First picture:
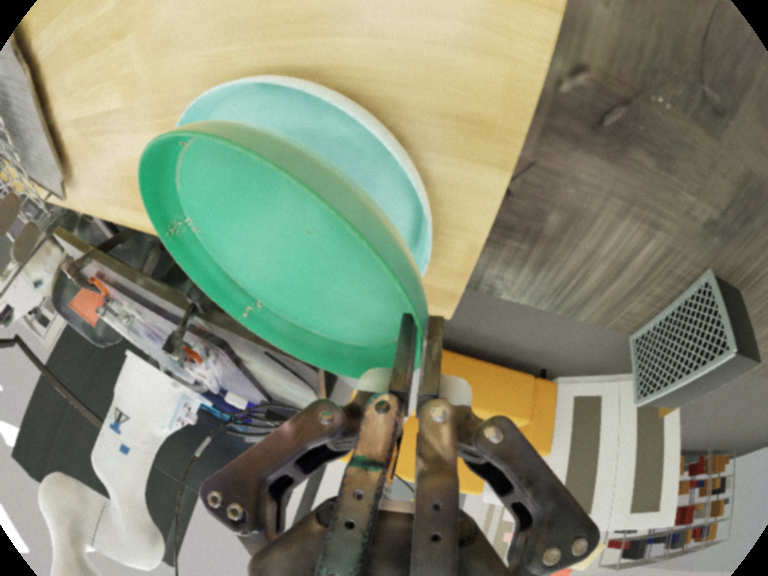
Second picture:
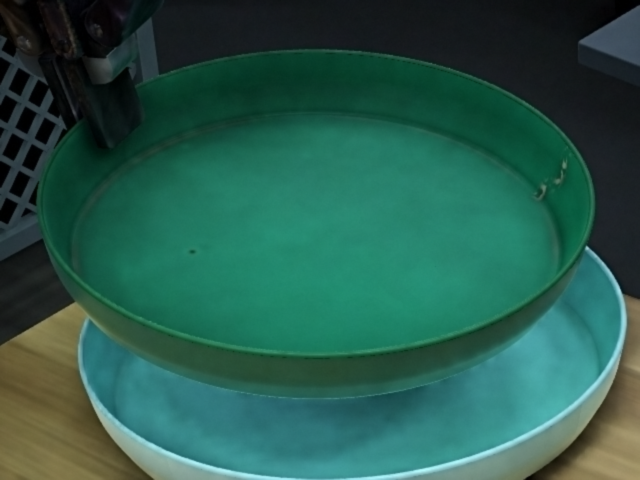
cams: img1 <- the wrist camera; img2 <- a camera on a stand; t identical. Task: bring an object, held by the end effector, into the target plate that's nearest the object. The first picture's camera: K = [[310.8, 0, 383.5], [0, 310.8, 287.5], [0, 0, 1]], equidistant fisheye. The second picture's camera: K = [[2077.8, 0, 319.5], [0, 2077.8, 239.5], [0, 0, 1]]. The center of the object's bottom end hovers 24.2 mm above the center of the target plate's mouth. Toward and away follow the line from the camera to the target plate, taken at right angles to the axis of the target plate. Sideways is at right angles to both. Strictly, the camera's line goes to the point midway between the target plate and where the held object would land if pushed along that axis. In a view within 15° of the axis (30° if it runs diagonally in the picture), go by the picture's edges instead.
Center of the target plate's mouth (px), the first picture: (281, 223)
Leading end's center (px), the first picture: (281, 258)
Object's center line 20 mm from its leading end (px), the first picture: (261, 284)
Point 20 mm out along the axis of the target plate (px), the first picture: (265, 247)
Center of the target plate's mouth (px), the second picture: (350, 318)
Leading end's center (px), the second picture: (315, 244)
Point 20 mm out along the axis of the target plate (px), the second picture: (345, 267)
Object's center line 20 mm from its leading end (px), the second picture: (316, 194)
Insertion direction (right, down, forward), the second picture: [0.08, 0.87, 0.49]
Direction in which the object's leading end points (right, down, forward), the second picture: [-0.01, 0.83, 0.56]
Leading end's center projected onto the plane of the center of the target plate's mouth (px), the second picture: (321, 306)
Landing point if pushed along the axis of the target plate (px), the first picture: (300, 228)
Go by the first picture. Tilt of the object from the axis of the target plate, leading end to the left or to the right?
Right
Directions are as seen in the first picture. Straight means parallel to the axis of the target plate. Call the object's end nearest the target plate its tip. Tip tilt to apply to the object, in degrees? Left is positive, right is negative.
+6°
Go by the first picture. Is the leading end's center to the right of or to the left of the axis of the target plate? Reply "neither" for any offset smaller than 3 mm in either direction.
Right
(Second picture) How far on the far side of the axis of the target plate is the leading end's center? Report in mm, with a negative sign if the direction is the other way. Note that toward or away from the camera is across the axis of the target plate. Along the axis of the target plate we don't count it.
+9.5
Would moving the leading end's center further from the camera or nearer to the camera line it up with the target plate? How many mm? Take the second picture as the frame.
Nearer, 9.5 mm
